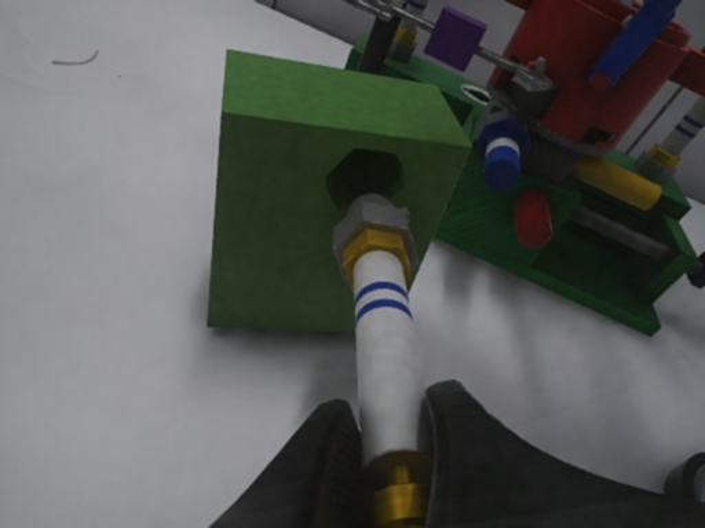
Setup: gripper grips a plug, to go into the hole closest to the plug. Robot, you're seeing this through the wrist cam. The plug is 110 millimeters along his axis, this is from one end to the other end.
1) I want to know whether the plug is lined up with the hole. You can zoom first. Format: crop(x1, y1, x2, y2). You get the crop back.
crop(130, 120, 530, 520)
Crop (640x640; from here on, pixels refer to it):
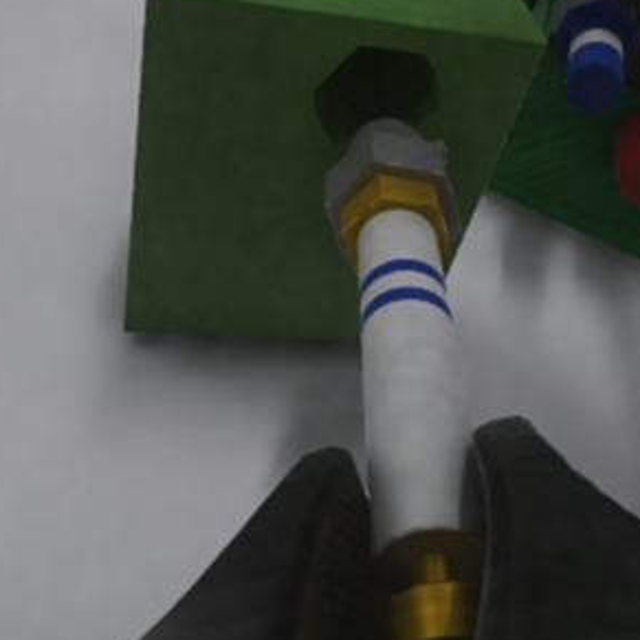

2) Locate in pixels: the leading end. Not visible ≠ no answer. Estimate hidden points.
[385, 148]

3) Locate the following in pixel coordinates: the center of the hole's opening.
[377, 100]

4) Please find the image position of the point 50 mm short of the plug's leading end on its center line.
[402, 294]

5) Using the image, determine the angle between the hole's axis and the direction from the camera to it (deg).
36 degrees

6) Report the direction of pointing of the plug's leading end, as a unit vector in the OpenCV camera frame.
[-0.02, -0.54, 0.84]

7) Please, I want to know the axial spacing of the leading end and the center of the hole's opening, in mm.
8.3 mm

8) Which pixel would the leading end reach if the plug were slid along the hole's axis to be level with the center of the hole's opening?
[379, 125]

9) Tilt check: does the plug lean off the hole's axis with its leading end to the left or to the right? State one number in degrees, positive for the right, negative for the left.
4

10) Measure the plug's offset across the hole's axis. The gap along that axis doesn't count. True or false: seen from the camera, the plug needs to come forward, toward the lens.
True

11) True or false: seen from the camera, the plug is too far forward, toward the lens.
False

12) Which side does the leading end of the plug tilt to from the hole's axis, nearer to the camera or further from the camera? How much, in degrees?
further, 12 degrees

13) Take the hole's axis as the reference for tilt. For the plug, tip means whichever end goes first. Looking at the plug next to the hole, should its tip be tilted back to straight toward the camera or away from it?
Its tip should be tilted back toward the camera.

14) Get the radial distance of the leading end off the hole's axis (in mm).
6.5 mm

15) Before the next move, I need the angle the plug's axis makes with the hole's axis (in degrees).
13 degrees
